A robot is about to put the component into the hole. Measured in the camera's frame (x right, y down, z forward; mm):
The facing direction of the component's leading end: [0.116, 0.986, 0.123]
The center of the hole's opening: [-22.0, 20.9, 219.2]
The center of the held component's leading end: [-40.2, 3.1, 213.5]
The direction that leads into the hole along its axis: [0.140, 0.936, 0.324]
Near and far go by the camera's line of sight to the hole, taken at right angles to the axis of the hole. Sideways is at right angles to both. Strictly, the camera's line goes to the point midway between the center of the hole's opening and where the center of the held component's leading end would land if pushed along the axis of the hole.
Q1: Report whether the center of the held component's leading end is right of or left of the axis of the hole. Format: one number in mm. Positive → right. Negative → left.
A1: -15.0
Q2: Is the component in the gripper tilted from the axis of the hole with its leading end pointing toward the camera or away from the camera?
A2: Toward
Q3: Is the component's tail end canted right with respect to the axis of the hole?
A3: Yes
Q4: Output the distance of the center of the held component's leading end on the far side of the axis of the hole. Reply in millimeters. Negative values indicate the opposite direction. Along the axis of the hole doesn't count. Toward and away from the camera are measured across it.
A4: 3.6
